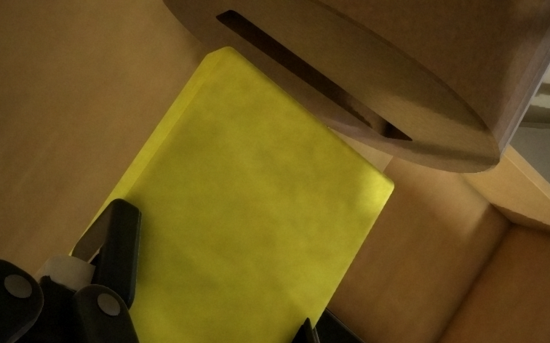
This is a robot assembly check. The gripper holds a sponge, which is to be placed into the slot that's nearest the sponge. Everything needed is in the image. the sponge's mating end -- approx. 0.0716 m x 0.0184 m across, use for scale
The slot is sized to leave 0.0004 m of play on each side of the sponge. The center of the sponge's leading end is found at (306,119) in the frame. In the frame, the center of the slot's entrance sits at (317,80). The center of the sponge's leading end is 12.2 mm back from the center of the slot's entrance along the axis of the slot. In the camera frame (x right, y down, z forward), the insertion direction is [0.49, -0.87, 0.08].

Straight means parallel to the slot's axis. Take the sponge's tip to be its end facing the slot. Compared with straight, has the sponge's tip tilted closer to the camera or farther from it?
Farther from the camera.
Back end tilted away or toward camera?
toward
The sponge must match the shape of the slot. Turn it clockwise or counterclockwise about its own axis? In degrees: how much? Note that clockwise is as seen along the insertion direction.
counterclockwise, 1°
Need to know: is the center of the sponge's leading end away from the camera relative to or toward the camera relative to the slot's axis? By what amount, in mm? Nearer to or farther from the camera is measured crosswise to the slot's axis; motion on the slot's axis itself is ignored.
0.0 mm
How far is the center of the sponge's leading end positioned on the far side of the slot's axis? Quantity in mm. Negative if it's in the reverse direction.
0.0
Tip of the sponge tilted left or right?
Right
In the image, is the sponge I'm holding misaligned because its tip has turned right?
Yes
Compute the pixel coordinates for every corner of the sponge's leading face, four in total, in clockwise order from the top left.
(208,50), (229,42), (399,183), (367,180)
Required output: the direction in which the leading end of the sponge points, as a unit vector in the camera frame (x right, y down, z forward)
[0.52, -0.83, 0.20]
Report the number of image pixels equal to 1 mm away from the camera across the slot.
0.8
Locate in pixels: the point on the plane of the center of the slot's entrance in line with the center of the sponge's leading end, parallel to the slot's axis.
(326,85)
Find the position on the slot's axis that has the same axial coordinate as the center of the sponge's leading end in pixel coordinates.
(298,114)
